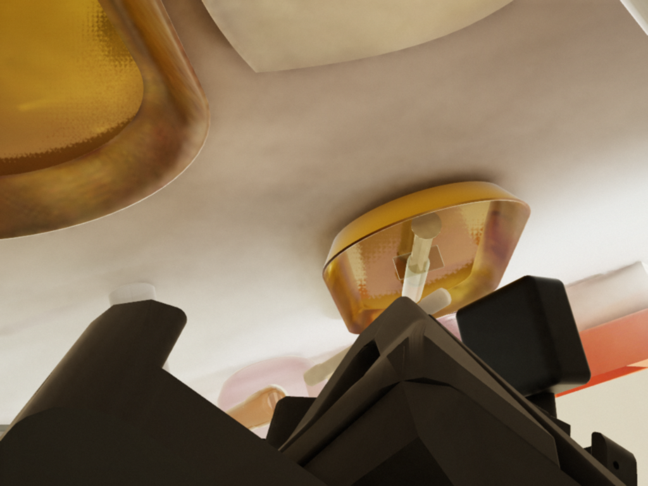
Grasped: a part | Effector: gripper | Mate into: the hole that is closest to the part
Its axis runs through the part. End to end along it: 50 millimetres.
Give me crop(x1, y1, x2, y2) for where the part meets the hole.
crop(260, 330, 380, 450)
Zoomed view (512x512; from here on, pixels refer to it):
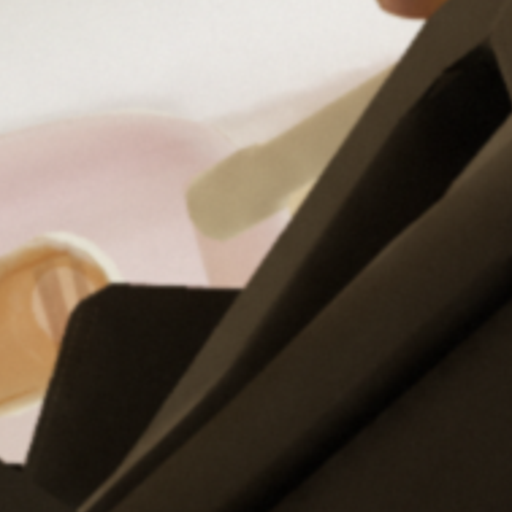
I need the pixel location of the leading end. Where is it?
[214, 207]
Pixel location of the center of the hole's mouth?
[65, 307]
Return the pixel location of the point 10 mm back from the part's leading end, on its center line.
[310, 149]
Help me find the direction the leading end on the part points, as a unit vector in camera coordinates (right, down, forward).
[-0.54, 0.45, 0.71]
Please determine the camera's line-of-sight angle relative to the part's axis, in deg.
37.8°
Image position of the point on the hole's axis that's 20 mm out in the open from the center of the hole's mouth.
[241, 196]
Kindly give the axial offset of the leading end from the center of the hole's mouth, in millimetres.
14.7 mm
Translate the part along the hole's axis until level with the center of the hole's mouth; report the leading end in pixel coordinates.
[87, 288]
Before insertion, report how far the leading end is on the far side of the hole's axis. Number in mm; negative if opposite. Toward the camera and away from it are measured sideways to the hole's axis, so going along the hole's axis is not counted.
2.1
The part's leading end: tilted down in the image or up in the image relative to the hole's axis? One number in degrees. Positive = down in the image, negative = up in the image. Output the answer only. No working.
-0.6
